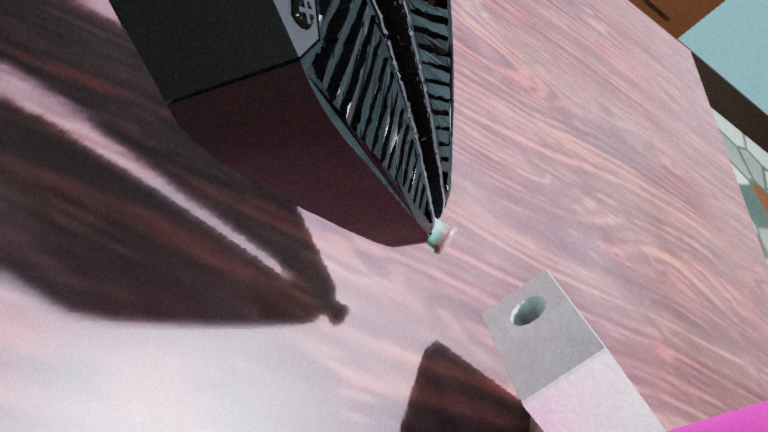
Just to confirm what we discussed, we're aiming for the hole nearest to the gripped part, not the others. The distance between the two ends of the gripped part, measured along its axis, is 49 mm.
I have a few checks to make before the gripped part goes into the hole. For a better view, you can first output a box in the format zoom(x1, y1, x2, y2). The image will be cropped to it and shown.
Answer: zoom(380, 170, 560, 350)
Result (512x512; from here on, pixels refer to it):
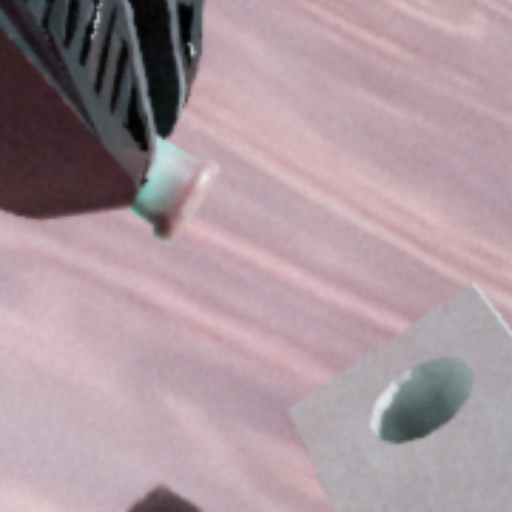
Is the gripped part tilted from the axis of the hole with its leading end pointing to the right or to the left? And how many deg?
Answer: Right, 19°
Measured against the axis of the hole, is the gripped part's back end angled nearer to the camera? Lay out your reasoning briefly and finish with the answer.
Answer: If it were straight, the gripped part would be seen about 66° from end-on
It's seen about 84° from end-on
Its back end leans 84 - 66 = 18° further from the camera, so its leading end points nearer to the camera
Answer: No
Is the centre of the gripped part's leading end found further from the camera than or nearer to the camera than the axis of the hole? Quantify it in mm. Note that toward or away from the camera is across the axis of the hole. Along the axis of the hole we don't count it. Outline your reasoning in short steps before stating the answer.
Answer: Leading end at (193, 205), hole at (421, 399)
Gap along the axis ≈ 23.1 mm
Pushed straight in, it lands at (360, 420)
Its miss has a component of 19.6 px further from the camera
Scale that way ≈ 7.21 px/mm
Offset = 19.6 / 7.21 = 2.7 mm
Answer: Further, 2.7 mm
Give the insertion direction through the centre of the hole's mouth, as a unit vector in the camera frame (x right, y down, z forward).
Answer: [0.59, 0.74, 0.32]
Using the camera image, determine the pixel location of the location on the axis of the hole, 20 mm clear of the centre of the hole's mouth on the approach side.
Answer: (277, 210)
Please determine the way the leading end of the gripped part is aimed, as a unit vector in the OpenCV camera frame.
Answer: [0.83, 0.55, -0.01]
